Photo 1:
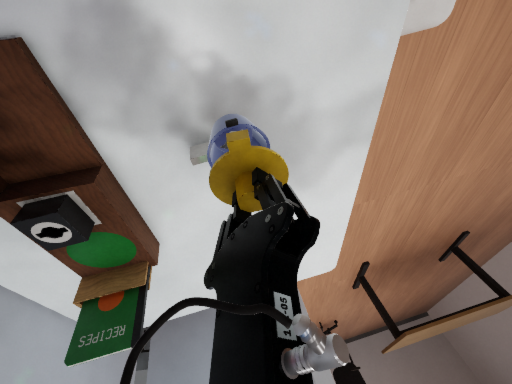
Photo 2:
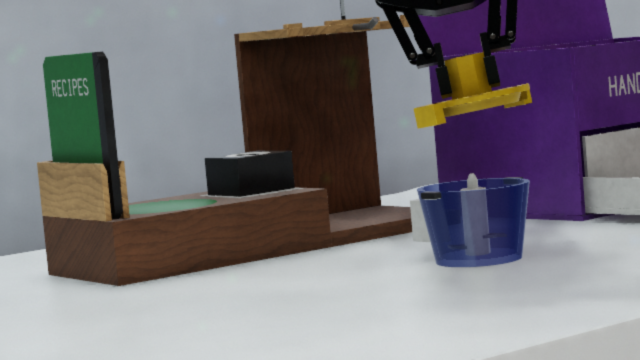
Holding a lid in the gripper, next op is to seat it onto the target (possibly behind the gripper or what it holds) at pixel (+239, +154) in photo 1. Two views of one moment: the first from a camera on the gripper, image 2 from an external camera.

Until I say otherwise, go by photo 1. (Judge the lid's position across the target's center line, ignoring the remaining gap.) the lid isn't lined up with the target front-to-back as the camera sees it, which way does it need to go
back, away from the camera
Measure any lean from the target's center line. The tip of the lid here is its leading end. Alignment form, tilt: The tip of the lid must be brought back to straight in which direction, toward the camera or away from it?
The tip must be brought back 3° away from the camera.
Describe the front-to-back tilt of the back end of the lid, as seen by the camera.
Leaning away from the camera
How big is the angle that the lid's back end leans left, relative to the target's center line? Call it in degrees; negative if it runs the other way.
+7
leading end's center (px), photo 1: (248, 172)
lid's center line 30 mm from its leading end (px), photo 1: (252, 196)
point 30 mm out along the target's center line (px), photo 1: (245, 170)
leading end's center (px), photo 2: (476, 115)
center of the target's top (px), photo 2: (473, 184)
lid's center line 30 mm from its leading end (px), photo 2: (466, 66)
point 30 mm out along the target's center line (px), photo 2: (469, 134)
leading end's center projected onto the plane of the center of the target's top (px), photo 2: (481, 183)
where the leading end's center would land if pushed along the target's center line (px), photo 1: (239, 149)
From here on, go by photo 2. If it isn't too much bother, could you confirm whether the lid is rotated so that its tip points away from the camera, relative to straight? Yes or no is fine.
No
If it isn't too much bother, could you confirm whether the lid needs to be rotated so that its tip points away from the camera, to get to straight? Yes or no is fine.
Yes
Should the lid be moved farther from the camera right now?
No
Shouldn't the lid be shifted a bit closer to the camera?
Yes
